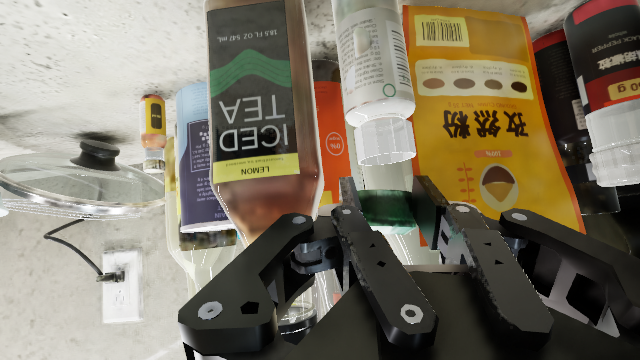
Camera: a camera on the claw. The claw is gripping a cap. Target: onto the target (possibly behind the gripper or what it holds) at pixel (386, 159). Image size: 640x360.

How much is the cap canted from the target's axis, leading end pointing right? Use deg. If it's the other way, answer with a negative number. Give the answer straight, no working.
6.7

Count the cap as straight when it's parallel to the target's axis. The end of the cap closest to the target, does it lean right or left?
It leans right.

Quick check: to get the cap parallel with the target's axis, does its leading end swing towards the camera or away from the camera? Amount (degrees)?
towards, 1.5°

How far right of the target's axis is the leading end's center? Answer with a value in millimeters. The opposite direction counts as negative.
-7

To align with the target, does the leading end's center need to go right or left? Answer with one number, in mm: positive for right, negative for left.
7
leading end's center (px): [378, 193]
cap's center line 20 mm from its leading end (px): [379, 228]
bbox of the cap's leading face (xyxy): [344, 189, 414, 196]
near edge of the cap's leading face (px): [377, 189]
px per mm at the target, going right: 1.8
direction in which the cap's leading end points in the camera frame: [0.01, -0.99, 0.15]
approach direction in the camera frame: [-0.11, -0.98, 0.15]
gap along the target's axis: 19 mm
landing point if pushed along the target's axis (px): [374, 160]
